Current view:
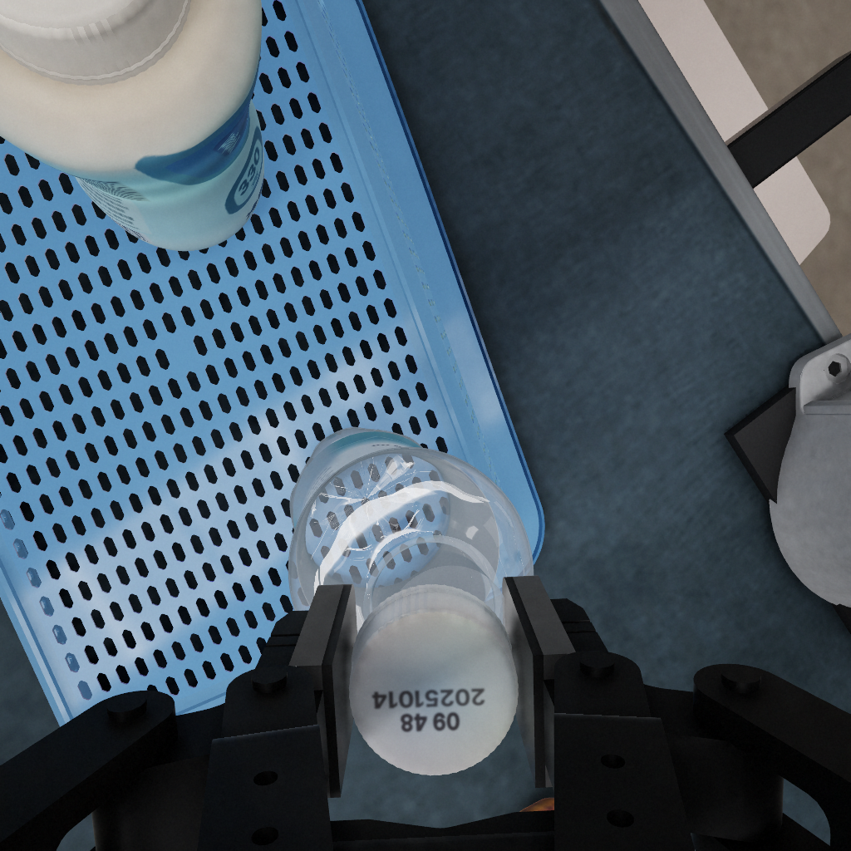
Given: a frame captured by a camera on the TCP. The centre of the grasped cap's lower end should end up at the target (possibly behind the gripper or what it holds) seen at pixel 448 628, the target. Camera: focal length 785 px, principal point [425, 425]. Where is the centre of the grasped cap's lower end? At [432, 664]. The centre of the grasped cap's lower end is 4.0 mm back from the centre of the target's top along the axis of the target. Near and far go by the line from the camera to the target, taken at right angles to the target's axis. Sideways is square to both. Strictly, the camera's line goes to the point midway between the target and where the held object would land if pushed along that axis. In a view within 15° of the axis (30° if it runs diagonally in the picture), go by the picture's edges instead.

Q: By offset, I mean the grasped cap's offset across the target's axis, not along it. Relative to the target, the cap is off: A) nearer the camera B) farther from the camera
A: B
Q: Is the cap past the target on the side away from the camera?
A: Yes
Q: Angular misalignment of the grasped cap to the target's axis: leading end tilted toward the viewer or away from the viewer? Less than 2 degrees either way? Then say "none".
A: Away
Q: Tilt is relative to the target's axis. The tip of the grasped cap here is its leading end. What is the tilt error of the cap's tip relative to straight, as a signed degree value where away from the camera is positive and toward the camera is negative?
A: +6°
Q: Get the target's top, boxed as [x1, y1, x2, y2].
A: [385, 566, 510, 691]
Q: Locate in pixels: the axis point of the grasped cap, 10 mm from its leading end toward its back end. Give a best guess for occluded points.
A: [433, 683]
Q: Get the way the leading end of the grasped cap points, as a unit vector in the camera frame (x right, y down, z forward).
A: [0.00, -0.04, 1.00]
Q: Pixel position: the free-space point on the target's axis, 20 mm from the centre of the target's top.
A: [473, 667]
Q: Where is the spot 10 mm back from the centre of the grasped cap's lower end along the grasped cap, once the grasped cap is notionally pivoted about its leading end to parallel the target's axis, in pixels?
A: [443, 685]
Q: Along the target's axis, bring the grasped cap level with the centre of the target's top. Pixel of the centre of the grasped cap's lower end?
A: [428, 656]
